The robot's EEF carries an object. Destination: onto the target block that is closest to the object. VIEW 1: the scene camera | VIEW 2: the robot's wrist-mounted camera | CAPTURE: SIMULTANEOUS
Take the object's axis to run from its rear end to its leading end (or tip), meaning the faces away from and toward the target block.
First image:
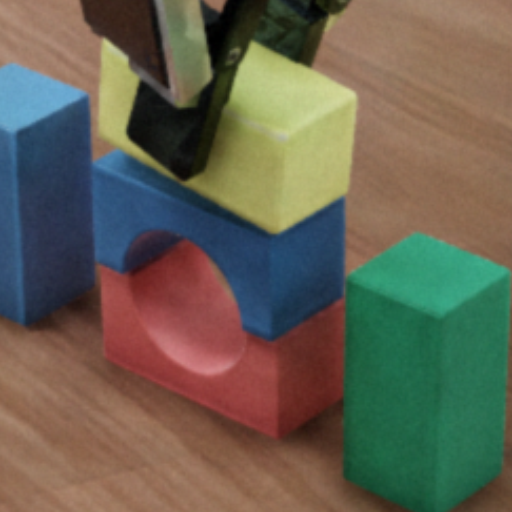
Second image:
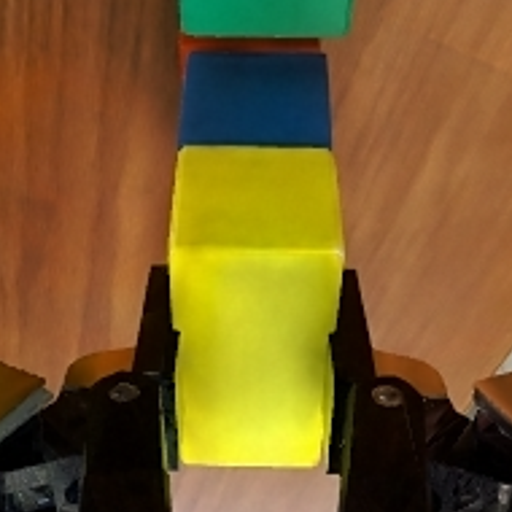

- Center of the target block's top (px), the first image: [217, 178]
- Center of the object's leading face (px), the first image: [221, 165]
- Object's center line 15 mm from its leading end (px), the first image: [225, 114]
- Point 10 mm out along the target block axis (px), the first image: [216, 142]
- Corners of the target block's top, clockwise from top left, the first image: [88, 161], [167, 119], [348, 194], [270, 241]
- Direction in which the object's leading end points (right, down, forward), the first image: [-0.06, 0.81, 0.59]
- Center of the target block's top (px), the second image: [252, 254]
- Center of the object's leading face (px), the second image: [252, 263]
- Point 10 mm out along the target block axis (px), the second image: [251, 290]
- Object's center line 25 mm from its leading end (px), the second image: [252, 355]
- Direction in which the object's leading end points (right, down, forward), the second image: [0.02, -0.68, 0.73]
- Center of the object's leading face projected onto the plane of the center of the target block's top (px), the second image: [253, 248]
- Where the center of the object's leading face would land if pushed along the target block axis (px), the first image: [221, 180]
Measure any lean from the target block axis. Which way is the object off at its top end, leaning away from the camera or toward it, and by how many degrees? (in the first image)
Toward the camera, 4°
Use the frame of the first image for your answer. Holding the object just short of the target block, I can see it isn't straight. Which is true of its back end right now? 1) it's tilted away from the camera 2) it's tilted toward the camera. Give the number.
2
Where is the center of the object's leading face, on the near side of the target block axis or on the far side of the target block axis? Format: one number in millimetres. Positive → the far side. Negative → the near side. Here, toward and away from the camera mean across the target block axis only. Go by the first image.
-1.3
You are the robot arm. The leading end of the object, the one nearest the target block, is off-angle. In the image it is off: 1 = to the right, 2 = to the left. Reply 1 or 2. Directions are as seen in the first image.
2
